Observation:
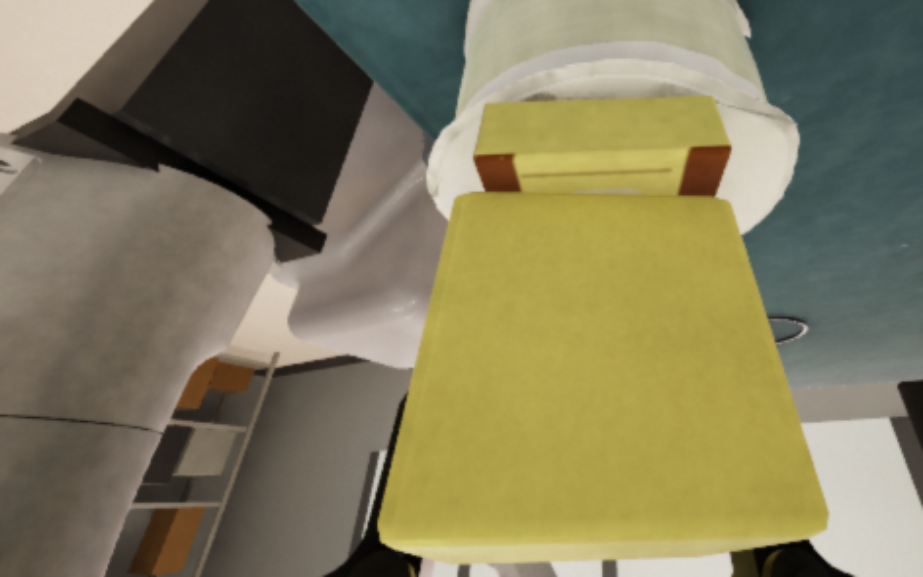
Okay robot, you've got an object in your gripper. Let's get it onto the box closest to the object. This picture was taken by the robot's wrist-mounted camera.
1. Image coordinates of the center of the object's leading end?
[583, 266]
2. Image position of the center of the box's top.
[603, 266]
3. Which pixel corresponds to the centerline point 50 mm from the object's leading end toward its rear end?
[590, 442]
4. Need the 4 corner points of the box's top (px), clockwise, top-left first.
[469, 159], [742, 148], [671, 321], [534, 325]
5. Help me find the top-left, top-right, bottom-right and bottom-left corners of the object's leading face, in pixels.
[458, 186], [726, 194], [665, 318], [483, 317]
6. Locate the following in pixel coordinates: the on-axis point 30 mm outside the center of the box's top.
[608, 356]
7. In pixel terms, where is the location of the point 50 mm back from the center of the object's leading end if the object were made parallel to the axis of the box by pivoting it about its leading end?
[587, 447]
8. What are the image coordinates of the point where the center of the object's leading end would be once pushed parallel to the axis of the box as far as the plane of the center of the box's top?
[583, 253]
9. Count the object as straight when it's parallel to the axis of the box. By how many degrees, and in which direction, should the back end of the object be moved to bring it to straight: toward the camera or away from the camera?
7.2°, away from the camera
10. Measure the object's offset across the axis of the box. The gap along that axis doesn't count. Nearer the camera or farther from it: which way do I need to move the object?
Farther from it.
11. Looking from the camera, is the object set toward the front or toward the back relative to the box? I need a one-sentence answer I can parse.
It is set toward the front.
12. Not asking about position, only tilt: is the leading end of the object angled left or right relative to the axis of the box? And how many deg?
left, 1.1°
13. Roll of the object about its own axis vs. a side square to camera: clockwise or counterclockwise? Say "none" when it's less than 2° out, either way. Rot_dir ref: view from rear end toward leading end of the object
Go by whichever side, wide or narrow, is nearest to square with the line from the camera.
clockwise
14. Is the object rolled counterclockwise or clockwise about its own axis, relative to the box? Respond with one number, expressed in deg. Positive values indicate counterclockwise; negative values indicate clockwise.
-6.8
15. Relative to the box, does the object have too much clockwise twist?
Yes.
